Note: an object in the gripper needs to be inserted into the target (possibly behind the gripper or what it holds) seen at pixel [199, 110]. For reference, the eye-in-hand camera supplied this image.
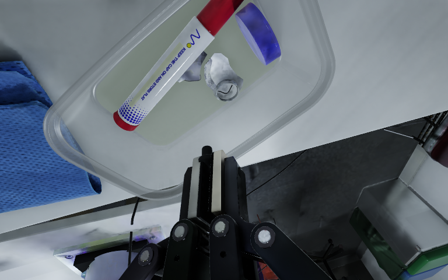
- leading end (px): (206, 147)
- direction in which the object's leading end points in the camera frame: [-0.09, -0.78, 0.62]
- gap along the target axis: 23 mm
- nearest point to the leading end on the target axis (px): (204, 132)
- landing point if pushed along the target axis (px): (201, 125)
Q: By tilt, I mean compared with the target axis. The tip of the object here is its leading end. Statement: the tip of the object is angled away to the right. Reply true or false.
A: true
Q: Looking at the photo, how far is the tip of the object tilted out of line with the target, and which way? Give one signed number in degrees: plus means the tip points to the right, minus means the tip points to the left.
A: 9°
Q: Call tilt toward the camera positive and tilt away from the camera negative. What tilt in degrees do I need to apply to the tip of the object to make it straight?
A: -11°
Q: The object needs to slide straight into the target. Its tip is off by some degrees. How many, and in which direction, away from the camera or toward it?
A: 11 degrees, toward the camera.
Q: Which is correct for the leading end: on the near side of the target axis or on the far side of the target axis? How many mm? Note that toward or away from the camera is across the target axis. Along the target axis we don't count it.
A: 11 mm to the far side
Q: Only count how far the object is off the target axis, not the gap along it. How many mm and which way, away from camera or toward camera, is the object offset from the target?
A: 11 mm away from the camera.
